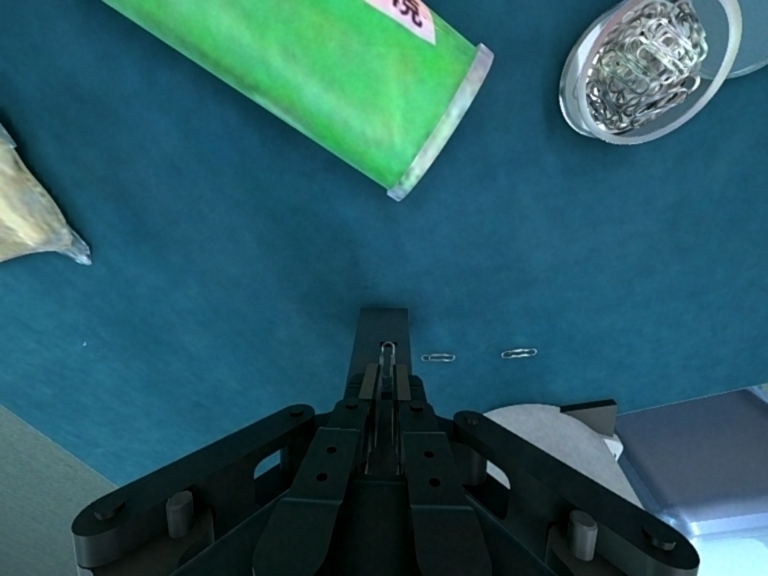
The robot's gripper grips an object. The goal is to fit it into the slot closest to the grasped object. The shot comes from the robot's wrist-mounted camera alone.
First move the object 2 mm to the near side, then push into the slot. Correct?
Not yet. Swing the object's rear end 6° to the near side, pivoting on its leading end. Turn it 5° clockwise, as seen from its rear end. Then make that move, and guide it straight in.
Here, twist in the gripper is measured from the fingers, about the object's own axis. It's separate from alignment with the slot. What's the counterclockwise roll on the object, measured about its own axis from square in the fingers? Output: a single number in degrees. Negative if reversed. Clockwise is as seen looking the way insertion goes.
5
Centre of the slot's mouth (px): [386, 395]
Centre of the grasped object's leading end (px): [386, 387]
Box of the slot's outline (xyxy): [375, 391, 397, 400]
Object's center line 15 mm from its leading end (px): [387, 364]
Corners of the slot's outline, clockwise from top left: [375, 391], [397, 392], [397, 400], [375, 399]
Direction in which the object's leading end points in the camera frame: [-0.01, 0.92, 0.39]
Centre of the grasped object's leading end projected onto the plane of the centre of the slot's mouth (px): [386, 393]
